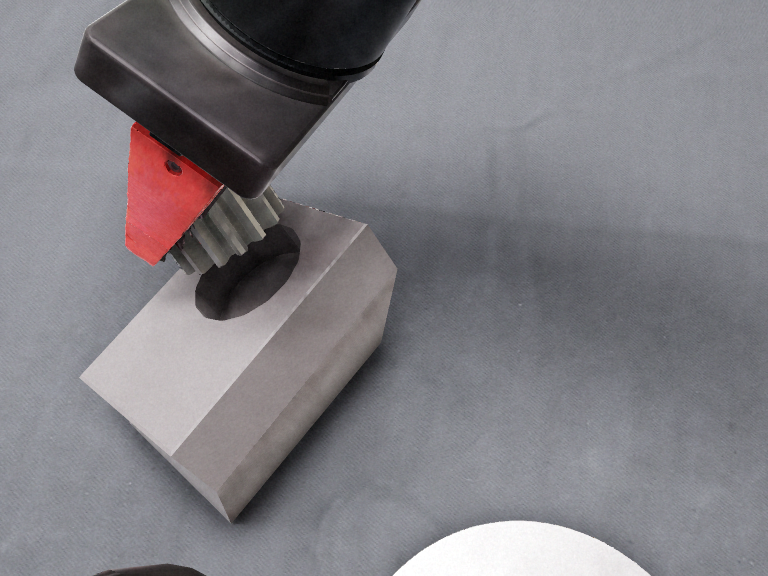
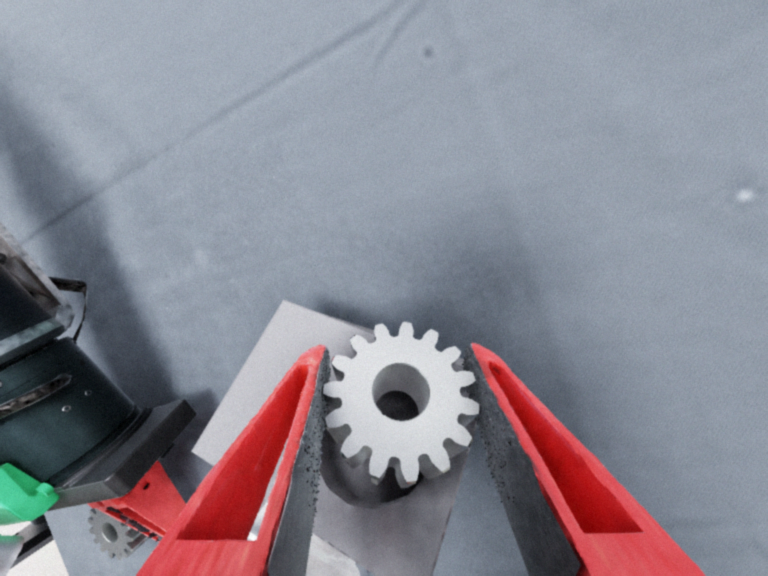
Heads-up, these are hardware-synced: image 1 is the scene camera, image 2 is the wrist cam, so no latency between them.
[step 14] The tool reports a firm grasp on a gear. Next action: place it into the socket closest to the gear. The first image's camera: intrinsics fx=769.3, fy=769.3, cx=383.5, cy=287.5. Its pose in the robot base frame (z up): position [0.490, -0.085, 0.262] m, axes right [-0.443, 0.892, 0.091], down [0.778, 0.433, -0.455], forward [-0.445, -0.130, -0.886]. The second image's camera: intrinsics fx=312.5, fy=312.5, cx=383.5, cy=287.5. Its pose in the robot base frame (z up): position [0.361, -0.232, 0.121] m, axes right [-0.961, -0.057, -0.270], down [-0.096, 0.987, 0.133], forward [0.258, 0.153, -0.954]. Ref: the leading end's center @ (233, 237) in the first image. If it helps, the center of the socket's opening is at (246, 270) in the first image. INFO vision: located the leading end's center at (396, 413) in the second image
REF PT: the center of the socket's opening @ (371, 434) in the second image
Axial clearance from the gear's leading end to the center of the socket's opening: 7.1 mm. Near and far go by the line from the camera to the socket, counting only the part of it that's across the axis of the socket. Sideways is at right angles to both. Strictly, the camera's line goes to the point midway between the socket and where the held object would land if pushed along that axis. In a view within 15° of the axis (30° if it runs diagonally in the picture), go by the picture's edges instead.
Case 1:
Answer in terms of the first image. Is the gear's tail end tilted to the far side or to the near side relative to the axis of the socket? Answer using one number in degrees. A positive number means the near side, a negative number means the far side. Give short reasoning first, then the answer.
If it were straight, the gear would be seen about 59° from end-on
It's seen about 72° from end-on
Its tail end leans 72 - 59 = 13° to the far side, so its leading end points to the near side
=> -13

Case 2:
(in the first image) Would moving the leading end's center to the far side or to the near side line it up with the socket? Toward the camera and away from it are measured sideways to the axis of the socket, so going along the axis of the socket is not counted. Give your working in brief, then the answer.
The first image: leading end at (233, 237), socket at (246, 270)
The second image: leading end at (396, 413), socket at (371, 434)
Let g be the gap along the axis, d the offset away from the first image's camera, and s the offset to the right in the first image
s ≈ 4.0 mm
In the first image it looks 11.9 mm out along the axis: 0.84 g + 0.55 d = 11.9
In the second image it looks -8.0 mm across the axis (down is positive): -0.89 d + 0.45 s = -8.0
Solving: g = 7.0 mm, d = 11.0 mm
=> near side

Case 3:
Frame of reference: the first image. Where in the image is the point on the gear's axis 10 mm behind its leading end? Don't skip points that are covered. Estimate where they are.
(216, 214)

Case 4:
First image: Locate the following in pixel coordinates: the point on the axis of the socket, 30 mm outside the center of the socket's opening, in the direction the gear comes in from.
(194, 210)

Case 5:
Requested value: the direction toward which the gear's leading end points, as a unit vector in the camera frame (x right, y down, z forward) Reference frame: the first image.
[0.47, 0.75, 0.46]

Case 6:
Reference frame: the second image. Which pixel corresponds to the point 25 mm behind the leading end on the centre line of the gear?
(400, 391)

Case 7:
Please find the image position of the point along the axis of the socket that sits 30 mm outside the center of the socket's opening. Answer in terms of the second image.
(346, 428)

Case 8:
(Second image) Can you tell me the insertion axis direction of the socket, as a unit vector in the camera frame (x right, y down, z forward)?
[0.19, 0.46, 0.87]

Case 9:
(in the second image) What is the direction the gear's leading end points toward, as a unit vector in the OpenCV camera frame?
[-0.02, 0.57, 0.82]

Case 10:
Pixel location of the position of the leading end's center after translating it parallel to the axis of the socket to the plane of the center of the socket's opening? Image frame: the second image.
(399, 415)

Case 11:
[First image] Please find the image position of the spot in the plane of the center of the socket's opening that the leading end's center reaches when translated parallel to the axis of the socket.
(244, 250)

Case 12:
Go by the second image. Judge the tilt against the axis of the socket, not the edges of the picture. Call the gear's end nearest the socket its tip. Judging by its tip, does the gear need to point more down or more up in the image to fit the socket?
up
